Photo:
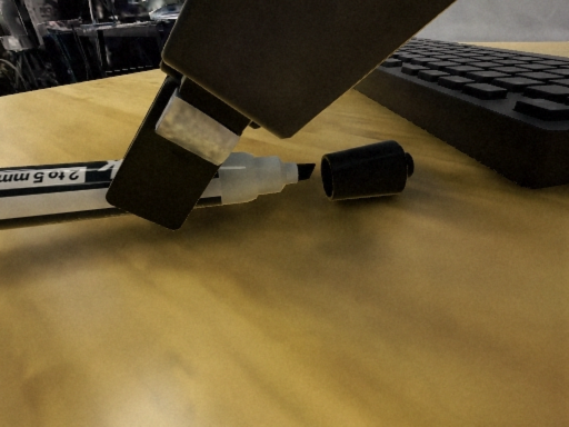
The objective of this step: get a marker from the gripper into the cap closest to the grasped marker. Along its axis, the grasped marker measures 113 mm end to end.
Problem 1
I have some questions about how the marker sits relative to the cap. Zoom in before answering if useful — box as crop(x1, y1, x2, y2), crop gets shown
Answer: crop(210, 110, 340, 240)
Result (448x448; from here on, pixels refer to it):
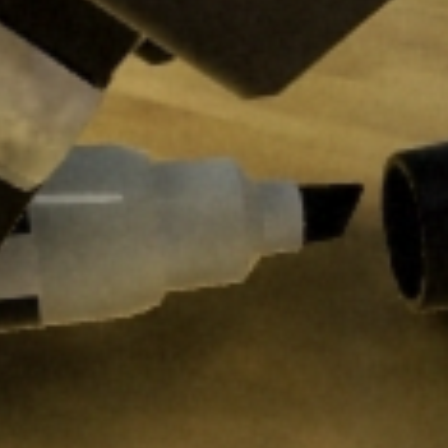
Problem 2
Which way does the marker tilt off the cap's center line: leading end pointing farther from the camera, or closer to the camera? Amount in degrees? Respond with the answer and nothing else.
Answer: 3° farther
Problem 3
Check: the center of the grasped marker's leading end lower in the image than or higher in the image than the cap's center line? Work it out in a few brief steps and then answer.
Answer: Leading end at [362, 199], cap at [403, 233]
Gap along the axis ≈ 2.8 mm
Pushed straight in, it lands at [390, 195]
Its miss has a component of 39.7 px up in the image
Scale that way ≈ 10.35 px/mm
Offset = 39.7 / 10.35 = 3.8 mm
So: higher
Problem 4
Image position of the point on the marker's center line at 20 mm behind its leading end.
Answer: [159, 217]
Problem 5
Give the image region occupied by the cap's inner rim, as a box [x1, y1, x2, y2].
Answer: [384, 165, 423, 300]
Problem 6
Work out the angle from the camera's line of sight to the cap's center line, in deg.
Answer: 75
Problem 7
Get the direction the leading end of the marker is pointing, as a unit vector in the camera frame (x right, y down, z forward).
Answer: [0.98, -0.11, 0.17]
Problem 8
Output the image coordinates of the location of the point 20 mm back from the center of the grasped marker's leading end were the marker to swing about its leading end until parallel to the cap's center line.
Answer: [160, 231]
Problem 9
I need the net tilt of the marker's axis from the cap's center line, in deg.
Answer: 5
